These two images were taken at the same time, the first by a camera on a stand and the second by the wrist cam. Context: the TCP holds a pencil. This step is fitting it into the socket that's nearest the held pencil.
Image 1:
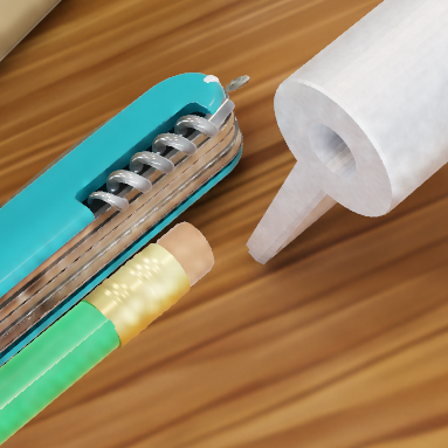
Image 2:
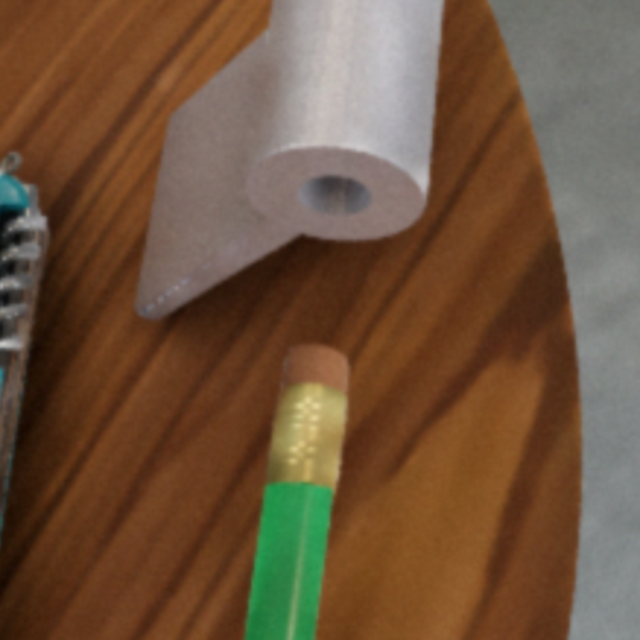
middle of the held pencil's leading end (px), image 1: [201, 241]
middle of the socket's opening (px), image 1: [331, 150]
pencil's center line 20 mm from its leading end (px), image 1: [97, 327]
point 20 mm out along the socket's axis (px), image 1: [236, 229]
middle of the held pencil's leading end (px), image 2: [318, 353]
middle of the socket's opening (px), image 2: [334, 196]
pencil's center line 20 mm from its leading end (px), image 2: [299, 499]
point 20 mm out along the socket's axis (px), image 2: [319, 321]
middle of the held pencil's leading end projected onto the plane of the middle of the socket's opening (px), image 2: [339, 182]
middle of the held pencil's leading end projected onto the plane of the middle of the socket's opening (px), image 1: [330, 134]

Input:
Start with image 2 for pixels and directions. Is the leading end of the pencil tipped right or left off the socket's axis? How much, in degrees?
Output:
0°

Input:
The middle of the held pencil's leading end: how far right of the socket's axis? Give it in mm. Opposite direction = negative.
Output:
0.3

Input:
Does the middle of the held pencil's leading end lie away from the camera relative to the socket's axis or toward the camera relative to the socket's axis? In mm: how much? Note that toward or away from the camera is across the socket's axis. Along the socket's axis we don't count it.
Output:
3.7 mm toward

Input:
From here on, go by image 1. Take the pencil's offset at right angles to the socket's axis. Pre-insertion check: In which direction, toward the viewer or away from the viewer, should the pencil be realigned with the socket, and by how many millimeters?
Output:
Away from the viewer, 3.1 mm

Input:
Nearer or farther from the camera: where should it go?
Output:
farther

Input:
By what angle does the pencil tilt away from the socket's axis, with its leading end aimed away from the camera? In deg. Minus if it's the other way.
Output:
-1
